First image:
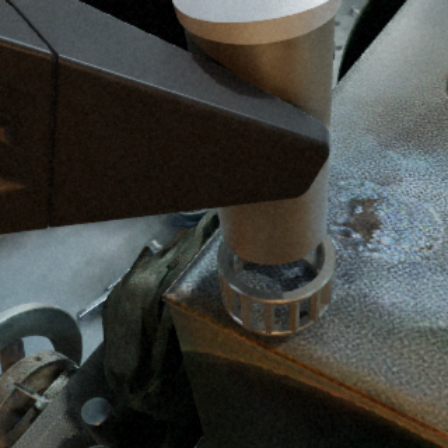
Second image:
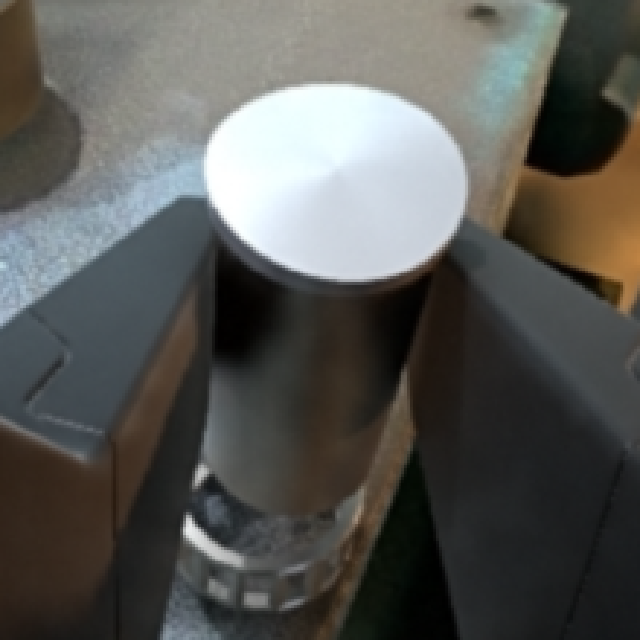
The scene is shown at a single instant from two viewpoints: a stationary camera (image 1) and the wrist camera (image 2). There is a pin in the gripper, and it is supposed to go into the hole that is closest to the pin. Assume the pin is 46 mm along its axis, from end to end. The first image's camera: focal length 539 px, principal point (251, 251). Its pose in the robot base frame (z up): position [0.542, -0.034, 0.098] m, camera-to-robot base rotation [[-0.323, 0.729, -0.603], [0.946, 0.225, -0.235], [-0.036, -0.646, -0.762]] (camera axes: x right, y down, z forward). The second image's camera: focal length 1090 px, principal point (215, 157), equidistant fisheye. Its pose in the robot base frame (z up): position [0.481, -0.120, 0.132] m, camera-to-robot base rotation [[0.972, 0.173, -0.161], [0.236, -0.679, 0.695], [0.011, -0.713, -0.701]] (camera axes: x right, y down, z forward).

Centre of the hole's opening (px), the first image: (276, 252)
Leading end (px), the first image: (273, 225)
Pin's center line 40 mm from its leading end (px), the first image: (259, 22)
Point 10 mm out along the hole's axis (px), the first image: (276, 219)
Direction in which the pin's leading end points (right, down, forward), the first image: [0.08, 0.63, 0.77]
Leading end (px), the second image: (290, 440)
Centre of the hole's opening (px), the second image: (264, 482)
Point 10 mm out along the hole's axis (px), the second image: (268, 441)
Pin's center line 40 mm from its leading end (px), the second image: (329, 215)
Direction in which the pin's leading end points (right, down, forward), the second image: [-0.03, 0.68, 0.73]
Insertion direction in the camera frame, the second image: [-0.01, 0.71, 0.70]
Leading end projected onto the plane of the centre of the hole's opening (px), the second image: (284, 485)
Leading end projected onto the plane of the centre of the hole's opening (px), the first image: (273, 262)
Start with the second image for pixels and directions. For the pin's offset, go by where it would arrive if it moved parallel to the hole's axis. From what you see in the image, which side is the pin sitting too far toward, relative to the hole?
The right
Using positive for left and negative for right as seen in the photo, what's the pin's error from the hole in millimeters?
-3 mm
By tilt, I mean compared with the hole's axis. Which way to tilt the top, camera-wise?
Away from the camera.
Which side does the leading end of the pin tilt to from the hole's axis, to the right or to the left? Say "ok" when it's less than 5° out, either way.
ok
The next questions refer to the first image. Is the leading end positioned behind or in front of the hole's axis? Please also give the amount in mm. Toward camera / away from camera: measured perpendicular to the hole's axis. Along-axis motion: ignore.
In front, 2 mm
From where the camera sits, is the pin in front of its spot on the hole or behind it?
in front
